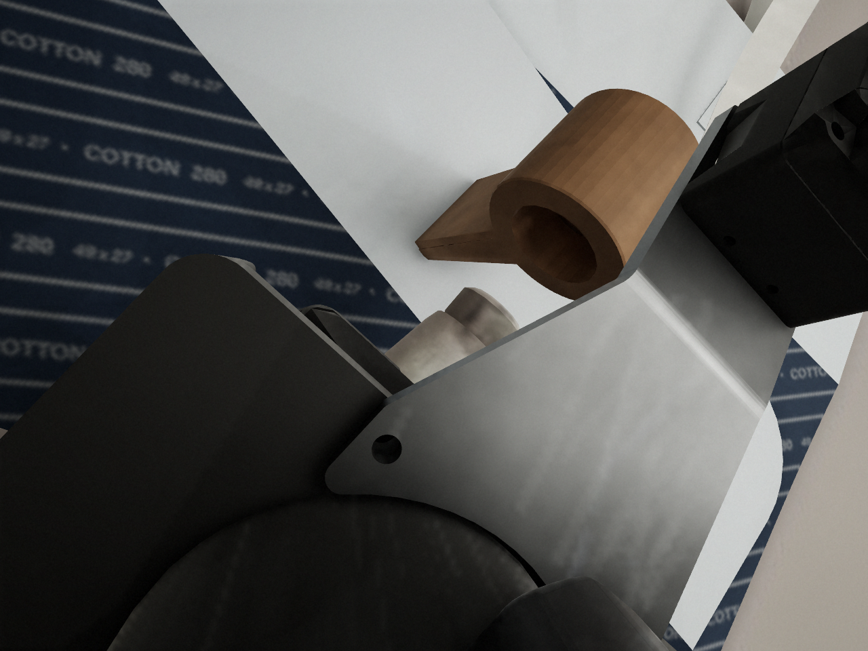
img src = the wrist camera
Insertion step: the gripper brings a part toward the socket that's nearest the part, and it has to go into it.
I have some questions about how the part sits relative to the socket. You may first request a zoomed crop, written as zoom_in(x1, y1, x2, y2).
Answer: zoom_in(430, 150, 690, 410)
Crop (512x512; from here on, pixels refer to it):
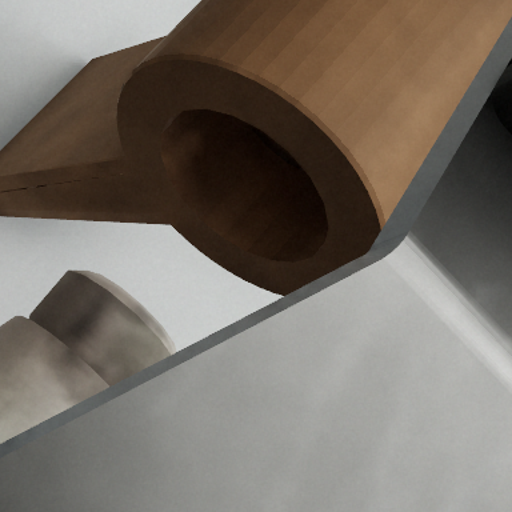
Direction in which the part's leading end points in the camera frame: [0.68, -0.72, 0.14]
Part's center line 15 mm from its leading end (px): (61, 387)
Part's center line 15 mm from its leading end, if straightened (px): (66, 386)
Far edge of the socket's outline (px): (207, 225)
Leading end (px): (129, 314)
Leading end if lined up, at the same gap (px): (159, 280)
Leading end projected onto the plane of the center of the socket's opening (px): (205, 228)
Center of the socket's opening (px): (240, 188)
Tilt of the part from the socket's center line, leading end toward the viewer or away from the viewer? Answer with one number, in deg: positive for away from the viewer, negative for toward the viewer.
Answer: -10
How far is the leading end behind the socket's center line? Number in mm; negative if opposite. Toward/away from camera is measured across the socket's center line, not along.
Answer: 15.2
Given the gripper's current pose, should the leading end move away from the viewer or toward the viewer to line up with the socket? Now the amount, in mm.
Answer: Toward, 15.2 mm
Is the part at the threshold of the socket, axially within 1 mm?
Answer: No
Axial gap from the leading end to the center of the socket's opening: 18.9 mm
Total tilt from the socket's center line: 10 deg
